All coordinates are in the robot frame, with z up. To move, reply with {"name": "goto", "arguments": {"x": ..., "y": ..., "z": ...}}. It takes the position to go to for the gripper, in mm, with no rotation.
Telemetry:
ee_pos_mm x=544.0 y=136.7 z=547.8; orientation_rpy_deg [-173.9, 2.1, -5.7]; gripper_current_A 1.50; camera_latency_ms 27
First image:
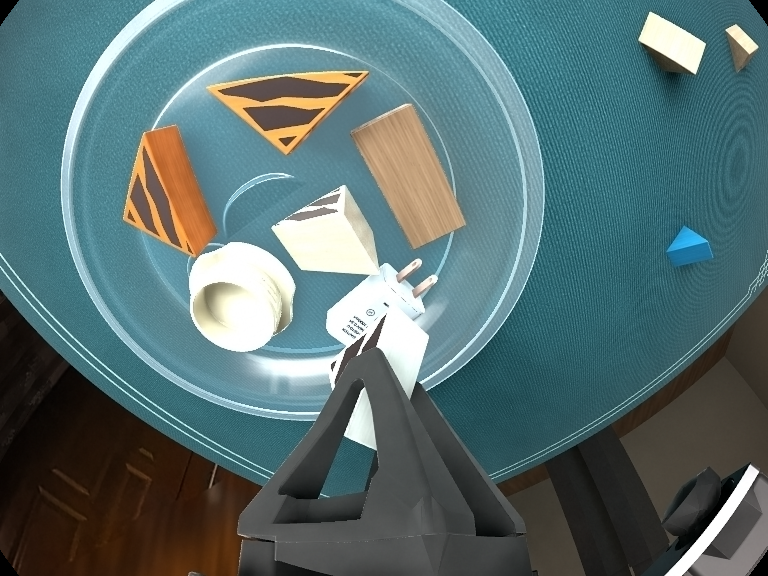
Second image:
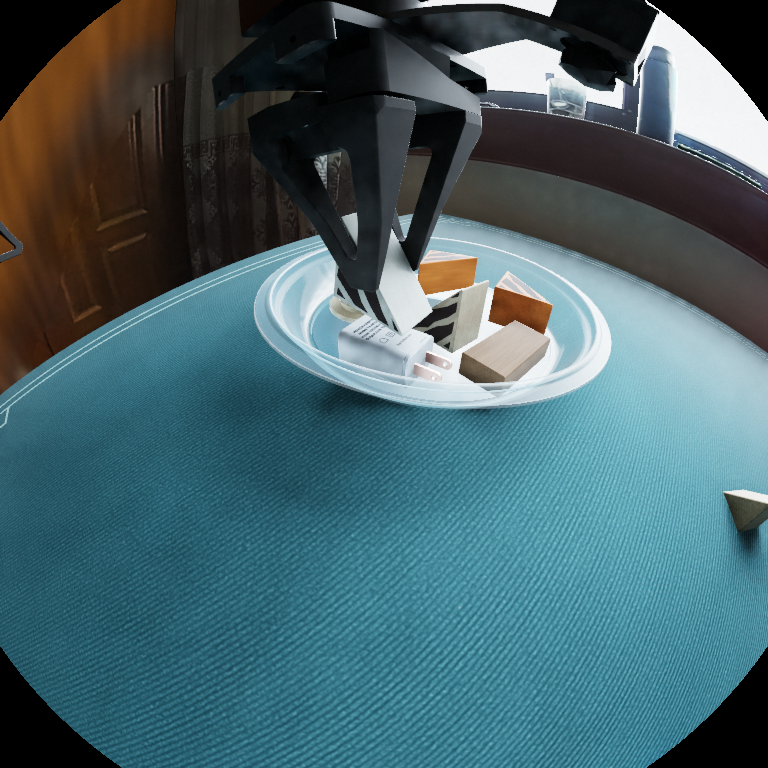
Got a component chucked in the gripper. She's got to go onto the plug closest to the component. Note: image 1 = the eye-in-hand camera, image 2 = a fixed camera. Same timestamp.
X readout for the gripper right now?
544.0 mm
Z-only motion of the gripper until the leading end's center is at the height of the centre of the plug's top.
{"name": "goto", "arguments": {"x": 544.0, "y": 136.7, "z": 530.6}}
